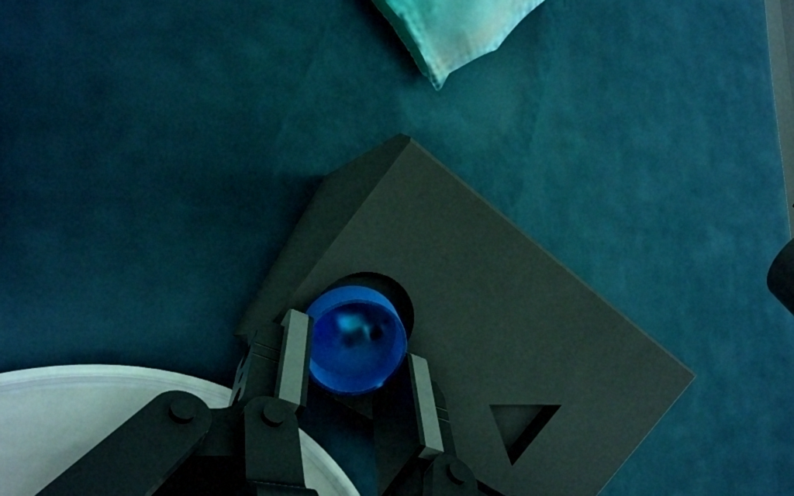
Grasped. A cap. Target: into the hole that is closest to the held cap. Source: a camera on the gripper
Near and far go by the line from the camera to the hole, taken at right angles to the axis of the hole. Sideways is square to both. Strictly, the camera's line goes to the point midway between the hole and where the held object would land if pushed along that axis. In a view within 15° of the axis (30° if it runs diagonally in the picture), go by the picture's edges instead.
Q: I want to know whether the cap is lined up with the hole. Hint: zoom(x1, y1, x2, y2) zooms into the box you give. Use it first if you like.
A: zoom(200, 200, 460, 460)
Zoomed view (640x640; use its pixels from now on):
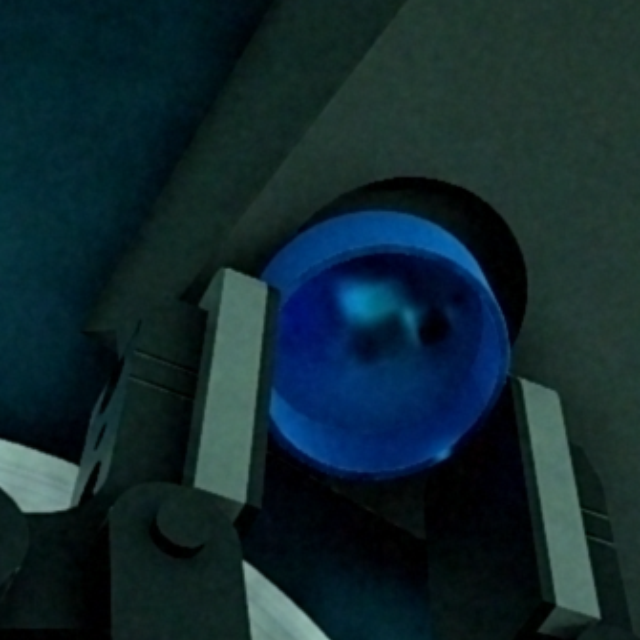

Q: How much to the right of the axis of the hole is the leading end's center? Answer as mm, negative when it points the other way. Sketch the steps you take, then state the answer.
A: Leading end at (370, 325), hole at (400, 302)
Gap along the axis ≈ 2.7 mm
Pushed straight in, it lands at (366, 316)
Its miss has a component of 37.0 px to the left
Scale that way ≈ 8.17 px/mm
Offset = 37.0 / 8.17 = 4.5 mm
Answer: -4.5

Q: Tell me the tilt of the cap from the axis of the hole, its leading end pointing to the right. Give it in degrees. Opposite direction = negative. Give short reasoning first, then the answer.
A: Leading end at (370, 325)
10 mm back along its center line: (381, 362)
If it were straight, that would be at (386, 361)
The difference has a component of 5.6 px to the left
At about 8.76 px/mm, that's 5.6 / 8.76 = 0.6 mm
Its tail end leans asin(0.6 / 10) = 3° that way, so its leading end points to the right
Answer: 3
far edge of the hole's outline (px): (451, 406)
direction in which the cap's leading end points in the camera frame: [-0.20, -0.29, 0.94]
